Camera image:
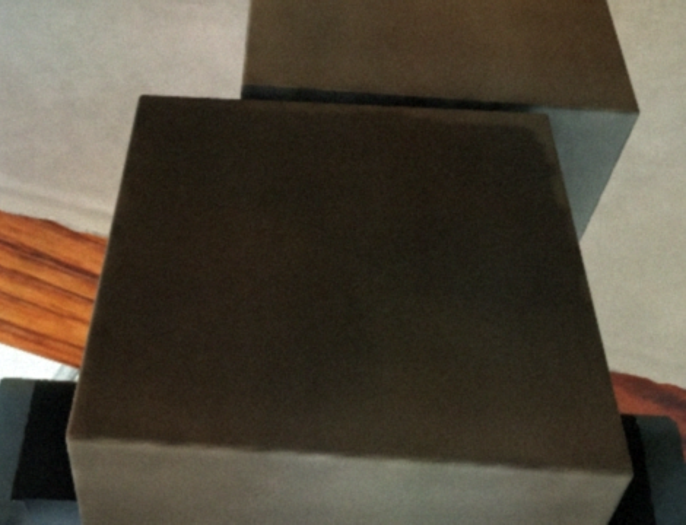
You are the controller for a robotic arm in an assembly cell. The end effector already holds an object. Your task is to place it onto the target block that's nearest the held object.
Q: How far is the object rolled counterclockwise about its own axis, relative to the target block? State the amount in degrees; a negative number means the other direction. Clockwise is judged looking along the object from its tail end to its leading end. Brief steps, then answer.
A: Across its leading end, its midline runs from x=148, y=244 to x=505, y=263
Matched to the target block, that would run from x=148, y=239 to x=504, y=268
So it's rolled about 2° counterclockwise
So: 2
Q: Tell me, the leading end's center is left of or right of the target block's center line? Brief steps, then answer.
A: Leading end at x=325, y=253, target block at x=404, y=234
Gap along the axis ≈ 6.6 mm
Pushed straight on, it lands at x=325, y=224
Its miss has a component of 78.3 px left
Scale that way ≈ 6.06 px/mm
Offset = 78.3 / 6.06 = 12.9 mm
So: Left
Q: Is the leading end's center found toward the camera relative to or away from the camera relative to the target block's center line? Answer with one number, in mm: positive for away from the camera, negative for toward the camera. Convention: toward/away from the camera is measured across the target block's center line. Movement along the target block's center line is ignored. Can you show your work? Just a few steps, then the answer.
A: Leading end at x=325, y=253, target block at x=404, y=234
Gap along the axis ≈ 6.6 mm
Pushed straight on, it lands at x=325, y=224
Its miss has a component of 12.8 px toward the camera
Scale that way ≈ 4.07 px/mm
Offset = 12.8 / 4.07 = 3.1 mm
So: -3.1
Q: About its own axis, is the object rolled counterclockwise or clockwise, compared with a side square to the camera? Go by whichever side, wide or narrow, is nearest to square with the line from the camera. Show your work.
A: Across its leading end, its midline runs from x=148, y=244 to x=505, y=263
Square to the camera, that would run from x=149, y=252 to x=507, y=254
So it's rolled about 4° clockwise
So: Clockwise
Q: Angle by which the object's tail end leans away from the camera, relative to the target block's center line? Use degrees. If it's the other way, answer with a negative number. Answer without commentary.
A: -4
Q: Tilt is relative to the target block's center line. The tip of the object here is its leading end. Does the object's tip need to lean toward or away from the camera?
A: It needs to lean toward the camera.
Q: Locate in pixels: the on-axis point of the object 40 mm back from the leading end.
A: x=324, y=462
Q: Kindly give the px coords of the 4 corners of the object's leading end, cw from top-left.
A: x=138, y=92, x=549, y=111, x=472, y=380, x=156, y=361
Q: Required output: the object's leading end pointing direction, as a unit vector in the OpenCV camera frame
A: [0.08, -0.71, 0.70]
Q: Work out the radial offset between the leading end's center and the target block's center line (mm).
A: 13.3 mm
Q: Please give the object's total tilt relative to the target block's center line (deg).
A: 4°
